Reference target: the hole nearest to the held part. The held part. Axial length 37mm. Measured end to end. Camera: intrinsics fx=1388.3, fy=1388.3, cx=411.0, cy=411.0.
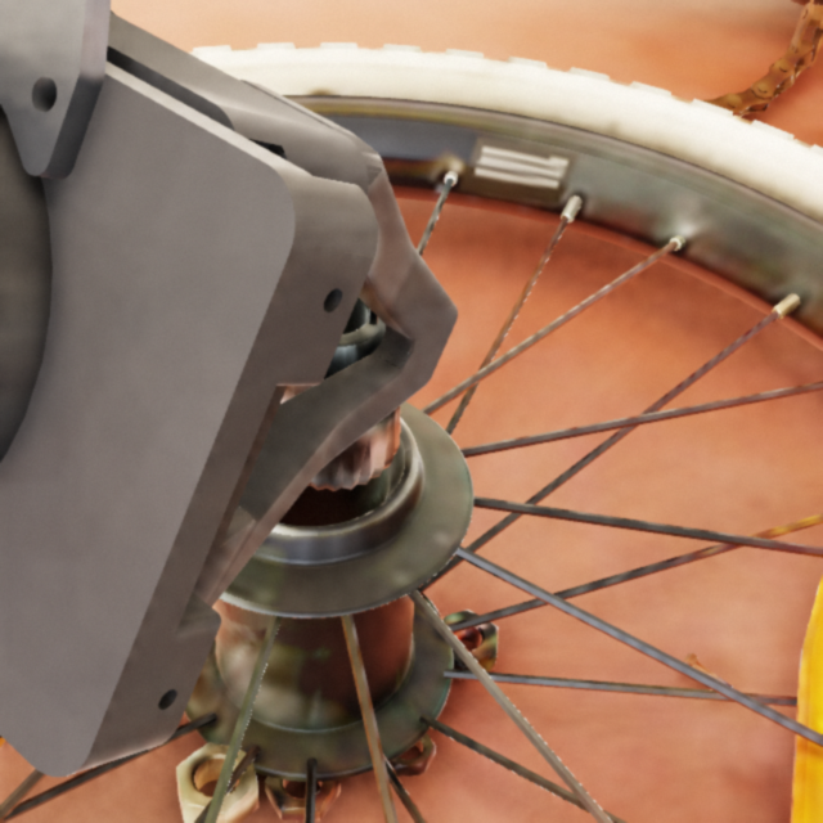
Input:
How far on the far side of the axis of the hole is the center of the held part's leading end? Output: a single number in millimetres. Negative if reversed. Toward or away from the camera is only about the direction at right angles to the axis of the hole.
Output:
-1.8
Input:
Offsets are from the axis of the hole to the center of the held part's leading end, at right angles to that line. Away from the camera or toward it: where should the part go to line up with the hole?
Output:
Away from it
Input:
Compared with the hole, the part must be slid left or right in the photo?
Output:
Left
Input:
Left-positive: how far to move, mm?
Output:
3.6 mm
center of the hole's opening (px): (311, 453)
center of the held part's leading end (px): (331, 449)
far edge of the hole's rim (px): (311, 388)
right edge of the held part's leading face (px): (396, 448)
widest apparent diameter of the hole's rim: 192 px
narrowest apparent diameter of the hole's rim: 135 px
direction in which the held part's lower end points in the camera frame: [-0.04, 0.74, 0.67]
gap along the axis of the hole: 2.9 mm
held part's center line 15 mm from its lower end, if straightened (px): (331, 386)
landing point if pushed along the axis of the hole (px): (331, 460)
